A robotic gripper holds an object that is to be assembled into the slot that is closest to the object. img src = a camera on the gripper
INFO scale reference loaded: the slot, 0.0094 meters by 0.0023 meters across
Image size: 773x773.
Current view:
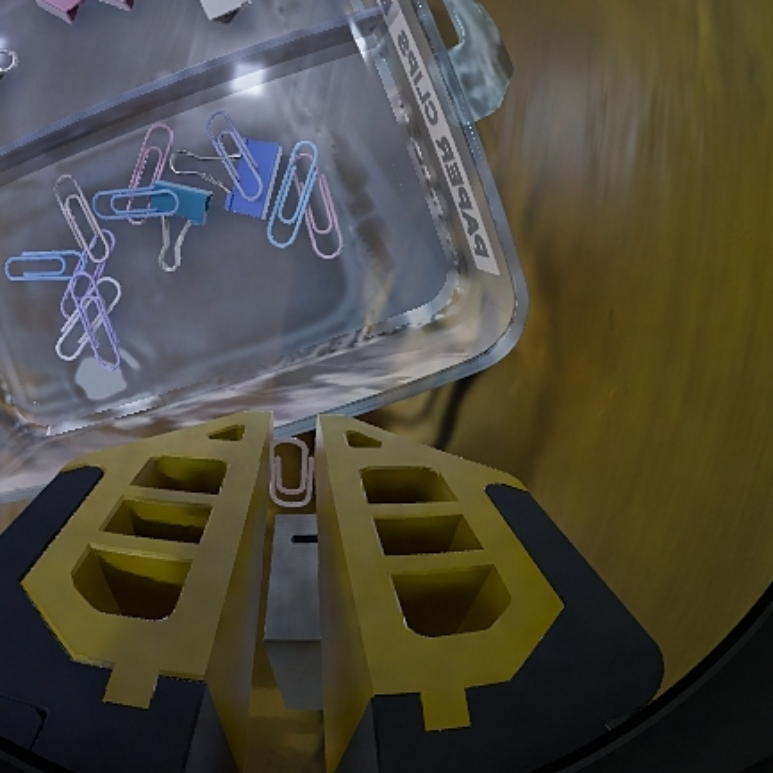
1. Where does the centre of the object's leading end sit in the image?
[290, 505]
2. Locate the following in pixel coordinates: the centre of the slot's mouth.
[314, 538]
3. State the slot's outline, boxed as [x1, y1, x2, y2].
[290, 533, 337, 543]
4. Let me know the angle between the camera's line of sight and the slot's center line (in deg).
38 degrees
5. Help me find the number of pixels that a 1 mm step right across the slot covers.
5.0
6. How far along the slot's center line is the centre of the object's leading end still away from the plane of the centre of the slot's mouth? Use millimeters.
2.3 mm
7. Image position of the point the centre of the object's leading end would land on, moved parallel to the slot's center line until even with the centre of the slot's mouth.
[291, 512]
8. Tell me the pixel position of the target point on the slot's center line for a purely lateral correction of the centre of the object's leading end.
[313, 532]
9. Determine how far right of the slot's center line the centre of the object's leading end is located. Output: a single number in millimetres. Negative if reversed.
-3.8
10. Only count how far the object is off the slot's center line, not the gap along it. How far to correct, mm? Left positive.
-3.8 mm
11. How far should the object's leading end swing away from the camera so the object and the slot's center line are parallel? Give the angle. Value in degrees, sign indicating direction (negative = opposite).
-19
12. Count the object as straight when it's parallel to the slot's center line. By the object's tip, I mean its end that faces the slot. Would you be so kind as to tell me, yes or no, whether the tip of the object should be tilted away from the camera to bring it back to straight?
No
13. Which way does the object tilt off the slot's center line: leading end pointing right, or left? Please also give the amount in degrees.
Left, 4 degrees
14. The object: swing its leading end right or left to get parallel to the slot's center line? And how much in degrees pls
Right, 4 degrees
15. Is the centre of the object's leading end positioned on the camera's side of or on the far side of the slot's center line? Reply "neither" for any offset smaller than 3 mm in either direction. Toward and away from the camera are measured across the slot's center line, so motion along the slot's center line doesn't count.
Far side
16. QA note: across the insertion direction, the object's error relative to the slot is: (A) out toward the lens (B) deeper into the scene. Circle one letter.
B
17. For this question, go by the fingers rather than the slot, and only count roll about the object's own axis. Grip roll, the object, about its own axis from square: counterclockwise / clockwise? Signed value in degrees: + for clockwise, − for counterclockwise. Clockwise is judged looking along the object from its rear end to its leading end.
2
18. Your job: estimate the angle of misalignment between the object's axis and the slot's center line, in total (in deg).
19 degrees
